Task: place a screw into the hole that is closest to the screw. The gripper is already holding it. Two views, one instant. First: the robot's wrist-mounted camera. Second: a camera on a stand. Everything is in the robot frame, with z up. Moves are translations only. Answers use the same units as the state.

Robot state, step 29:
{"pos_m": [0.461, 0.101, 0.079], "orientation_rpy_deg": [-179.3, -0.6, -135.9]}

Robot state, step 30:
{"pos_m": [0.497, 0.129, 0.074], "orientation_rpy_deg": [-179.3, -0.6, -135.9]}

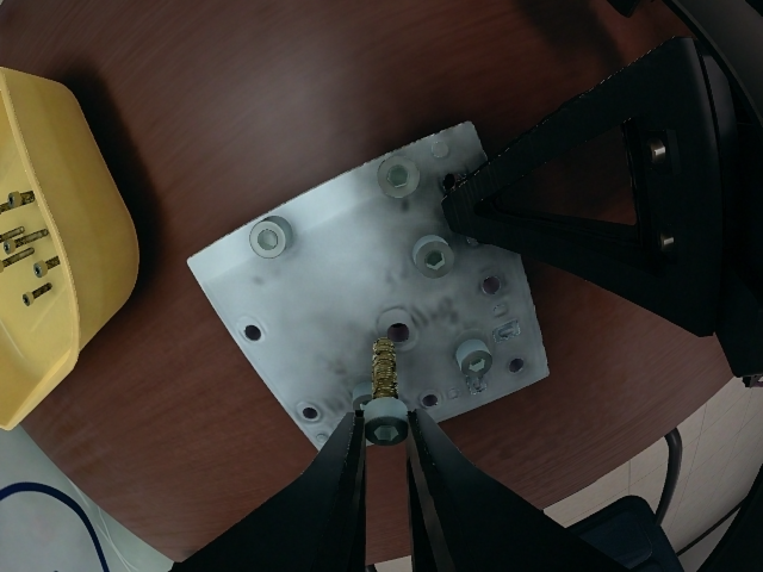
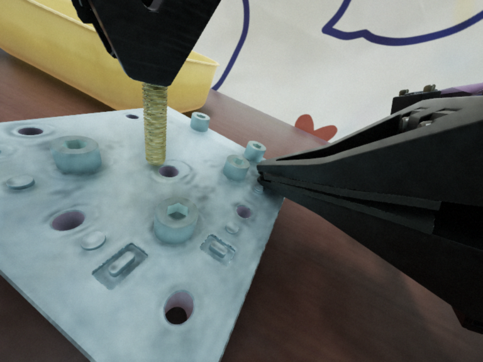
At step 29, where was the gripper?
[0.461, 0.101, 0.079]
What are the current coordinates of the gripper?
[0.497, 0.129, 0.074]
